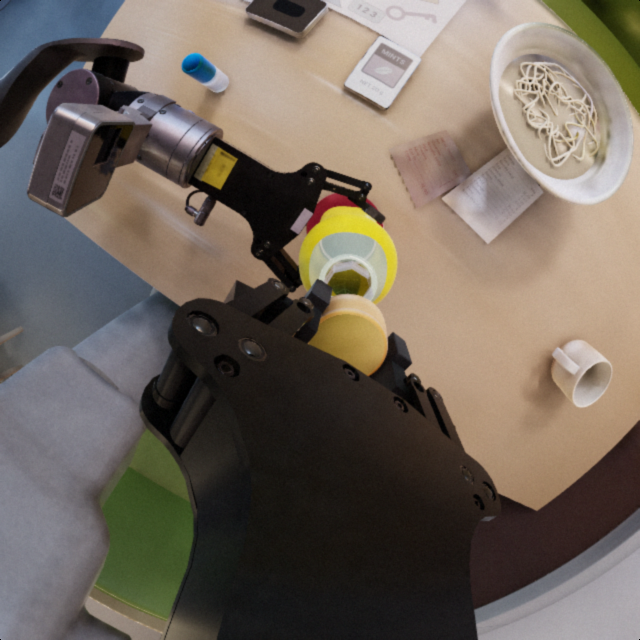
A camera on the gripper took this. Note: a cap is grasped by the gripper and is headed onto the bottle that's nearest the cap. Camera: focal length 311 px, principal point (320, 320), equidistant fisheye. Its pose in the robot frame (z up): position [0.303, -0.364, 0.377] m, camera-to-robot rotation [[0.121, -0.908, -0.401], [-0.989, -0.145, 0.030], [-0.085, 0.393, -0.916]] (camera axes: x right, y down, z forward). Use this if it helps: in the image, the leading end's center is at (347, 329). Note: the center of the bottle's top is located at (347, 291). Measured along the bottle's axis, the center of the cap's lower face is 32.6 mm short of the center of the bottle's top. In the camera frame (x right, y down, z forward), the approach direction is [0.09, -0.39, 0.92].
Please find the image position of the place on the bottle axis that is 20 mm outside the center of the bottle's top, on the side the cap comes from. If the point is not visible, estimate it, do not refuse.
(347, 305)
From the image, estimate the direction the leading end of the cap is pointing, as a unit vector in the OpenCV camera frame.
[0.09, -0.40, 0.91]
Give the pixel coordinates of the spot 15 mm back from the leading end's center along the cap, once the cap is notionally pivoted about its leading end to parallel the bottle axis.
(347, 347)
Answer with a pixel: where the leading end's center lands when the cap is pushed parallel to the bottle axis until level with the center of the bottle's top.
(347, 302)
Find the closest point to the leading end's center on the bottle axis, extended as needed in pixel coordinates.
(347, 316)
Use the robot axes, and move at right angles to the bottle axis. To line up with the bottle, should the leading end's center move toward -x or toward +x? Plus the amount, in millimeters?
+x, 6.0 mm
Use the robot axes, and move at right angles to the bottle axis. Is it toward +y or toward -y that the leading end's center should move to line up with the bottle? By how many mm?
+y, 0.8 mm
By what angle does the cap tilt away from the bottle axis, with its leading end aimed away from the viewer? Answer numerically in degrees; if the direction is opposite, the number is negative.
-1
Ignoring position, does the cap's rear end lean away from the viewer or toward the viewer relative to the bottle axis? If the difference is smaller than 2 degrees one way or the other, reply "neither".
neither
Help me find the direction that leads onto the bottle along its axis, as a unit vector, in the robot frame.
[0.00, 0.00, -1.00]
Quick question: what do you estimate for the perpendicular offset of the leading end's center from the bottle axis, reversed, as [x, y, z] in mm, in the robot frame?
[6.0, 0.8, 0.0]
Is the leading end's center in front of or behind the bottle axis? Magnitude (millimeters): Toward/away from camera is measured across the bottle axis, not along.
behind, 6.1 mm
